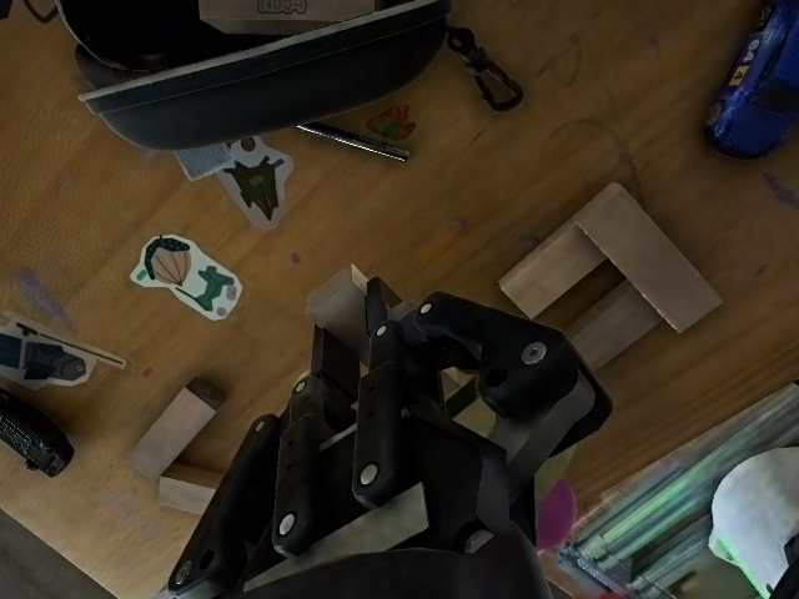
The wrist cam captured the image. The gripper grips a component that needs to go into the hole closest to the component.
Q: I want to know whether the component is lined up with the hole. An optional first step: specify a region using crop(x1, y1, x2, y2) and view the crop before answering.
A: crop(320, 300, 520, 500)
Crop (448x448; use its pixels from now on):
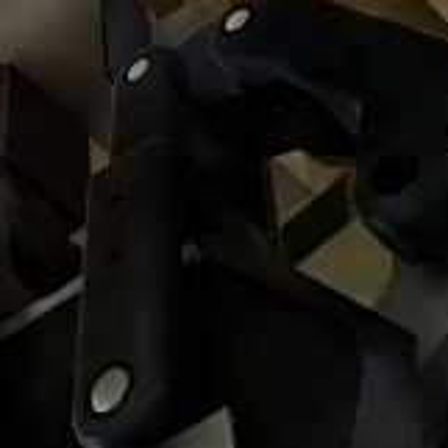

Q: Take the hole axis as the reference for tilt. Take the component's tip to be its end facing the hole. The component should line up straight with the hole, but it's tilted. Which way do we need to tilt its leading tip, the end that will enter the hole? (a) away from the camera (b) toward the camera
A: b

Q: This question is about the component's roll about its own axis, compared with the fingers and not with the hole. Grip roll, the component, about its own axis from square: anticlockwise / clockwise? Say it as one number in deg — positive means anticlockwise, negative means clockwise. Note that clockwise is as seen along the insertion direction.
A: -1.6

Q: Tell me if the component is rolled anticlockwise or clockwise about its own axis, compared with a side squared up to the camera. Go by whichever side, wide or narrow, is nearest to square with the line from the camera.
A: Clockwise

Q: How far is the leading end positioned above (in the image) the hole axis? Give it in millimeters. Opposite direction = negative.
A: +1.1

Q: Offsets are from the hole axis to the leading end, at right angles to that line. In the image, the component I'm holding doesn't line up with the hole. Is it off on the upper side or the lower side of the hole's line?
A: upper
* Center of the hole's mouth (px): (297, 238)
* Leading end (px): (261, 198)
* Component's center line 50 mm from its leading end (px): (112, 60)
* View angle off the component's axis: 50.0 degrees
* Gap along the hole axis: 11.0 mm
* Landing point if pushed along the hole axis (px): (297, 231)
